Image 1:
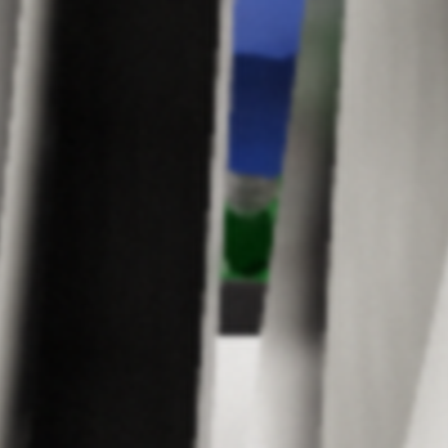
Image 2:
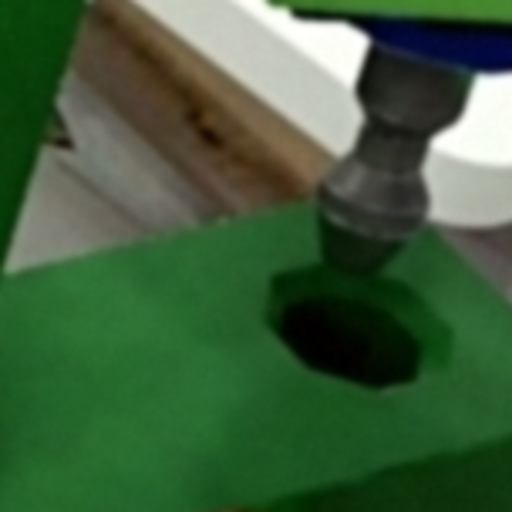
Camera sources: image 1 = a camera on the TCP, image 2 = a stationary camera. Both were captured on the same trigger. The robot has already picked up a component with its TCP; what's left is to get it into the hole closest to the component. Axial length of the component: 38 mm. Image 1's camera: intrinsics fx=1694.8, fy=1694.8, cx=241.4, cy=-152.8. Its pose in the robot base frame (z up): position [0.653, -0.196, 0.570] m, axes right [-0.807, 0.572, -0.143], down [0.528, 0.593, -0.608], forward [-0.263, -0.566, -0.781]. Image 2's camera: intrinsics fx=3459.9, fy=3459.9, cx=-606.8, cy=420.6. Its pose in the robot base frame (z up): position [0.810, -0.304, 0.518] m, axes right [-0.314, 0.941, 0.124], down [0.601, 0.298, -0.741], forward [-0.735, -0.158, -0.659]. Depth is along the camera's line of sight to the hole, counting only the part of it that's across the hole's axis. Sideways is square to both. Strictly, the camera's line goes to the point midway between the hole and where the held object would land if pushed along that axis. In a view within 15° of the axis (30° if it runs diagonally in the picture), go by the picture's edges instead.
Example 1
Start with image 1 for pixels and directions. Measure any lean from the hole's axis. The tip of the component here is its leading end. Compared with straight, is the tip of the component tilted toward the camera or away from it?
The tip is tilted 5° toward the camera.

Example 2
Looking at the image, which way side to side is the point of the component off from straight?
Left

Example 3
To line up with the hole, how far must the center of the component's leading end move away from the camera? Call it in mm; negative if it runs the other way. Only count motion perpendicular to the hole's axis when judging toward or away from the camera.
-2.2

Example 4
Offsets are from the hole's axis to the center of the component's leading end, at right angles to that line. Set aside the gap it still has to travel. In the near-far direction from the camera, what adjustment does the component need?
Move it nearer the camera.
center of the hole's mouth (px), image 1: (244,234)
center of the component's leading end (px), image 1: (247,205)
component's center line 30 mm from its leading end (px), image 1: (259,44)
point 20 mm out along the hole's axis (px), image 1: (218,156)
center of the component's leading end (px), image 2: (348,267)
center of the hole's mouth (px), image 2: (357,324)
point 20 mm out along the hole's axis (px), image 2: (460,71)
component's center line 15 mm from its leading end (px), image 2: (425,53)
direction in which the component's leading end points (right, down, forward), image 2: [-0.19, 0.86, 0.47]
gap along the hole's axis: 2.6 mm
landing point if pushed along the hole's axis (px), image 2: (336,298)
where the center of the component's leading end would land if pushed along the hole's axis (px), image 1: (250,214)
